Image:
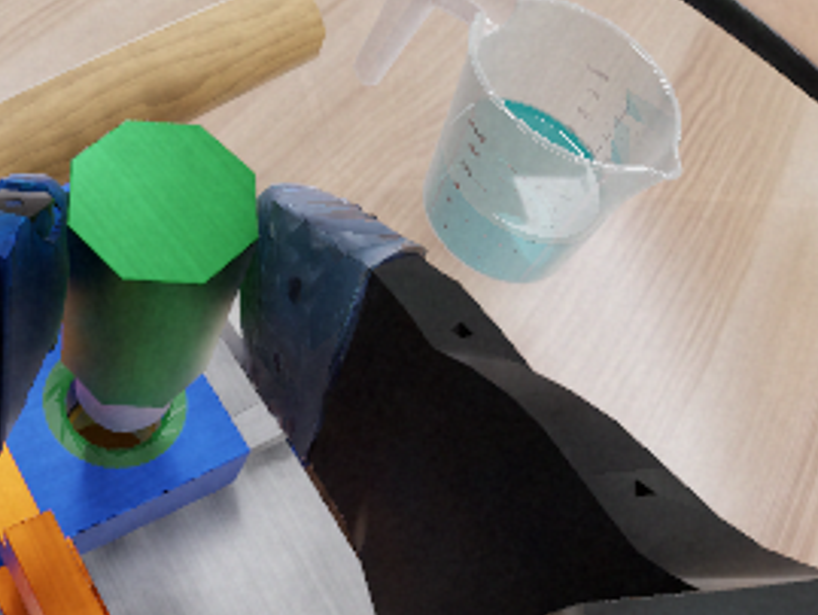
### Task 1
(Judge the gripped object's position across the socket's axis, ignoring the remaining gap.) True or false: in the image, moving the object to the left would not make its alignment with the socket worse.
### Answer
True

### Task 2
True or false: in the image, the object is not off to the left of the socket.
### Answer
True

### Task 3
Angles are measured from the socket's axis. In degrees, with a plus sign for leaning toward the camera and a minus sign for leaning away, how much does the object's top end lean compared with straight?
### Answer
+6°

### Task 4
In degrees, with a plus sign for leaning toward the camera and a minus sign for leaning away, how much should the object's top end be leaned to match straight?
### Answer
-6°

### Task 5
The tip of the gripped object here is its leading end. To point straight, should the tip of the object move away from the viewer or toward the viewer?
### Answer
toward

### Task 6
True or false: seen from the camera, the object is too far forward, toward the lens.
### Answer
True

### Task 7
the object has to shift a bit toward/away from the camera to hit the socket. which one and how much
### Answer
away, 3 mm

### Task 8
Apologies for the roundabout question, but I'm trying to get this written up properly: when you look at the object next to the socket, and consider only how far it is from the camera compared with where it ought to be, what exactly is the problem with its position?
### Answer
It's too close to the camera
